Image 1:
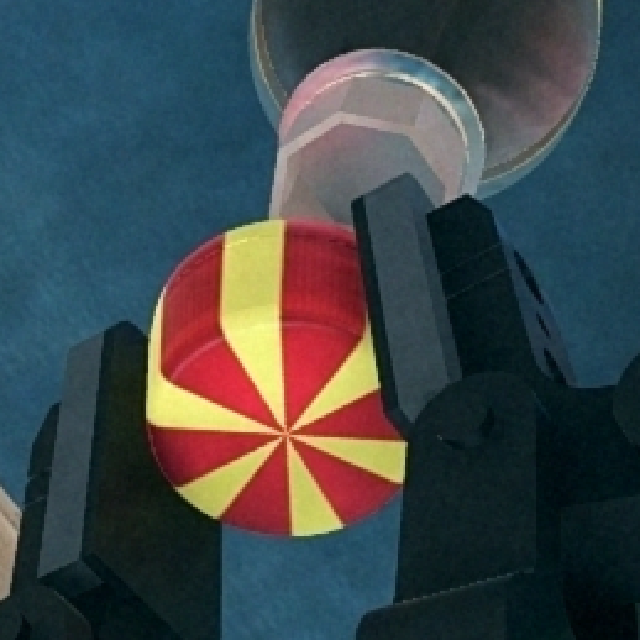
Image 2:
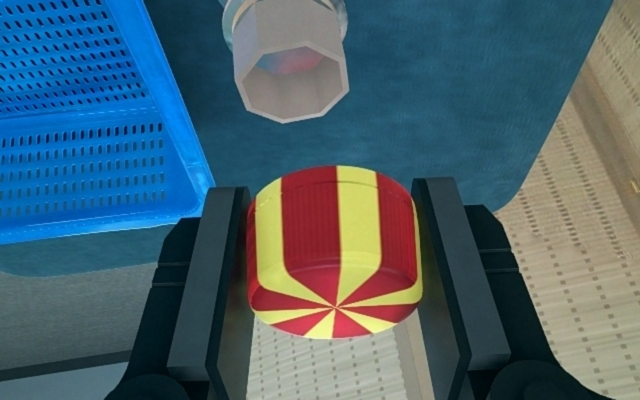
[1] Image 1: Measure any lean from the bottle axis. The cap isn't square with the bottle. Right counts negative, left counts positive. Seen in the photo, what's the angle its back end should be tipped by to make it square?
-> 10°

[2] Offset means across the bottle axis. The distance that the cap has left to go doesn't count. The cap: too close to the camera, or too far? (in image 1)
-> Too far

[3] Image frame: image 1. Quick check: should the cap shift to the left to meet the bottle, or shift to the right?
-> It should shift to the right.

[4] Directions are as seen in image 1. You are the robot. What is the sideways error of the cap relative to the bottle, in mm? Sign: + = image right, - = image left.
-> -2.2 mm

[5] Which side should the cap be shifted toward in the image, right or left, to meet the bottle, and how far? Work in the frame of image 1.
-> Right, 2.2 mm
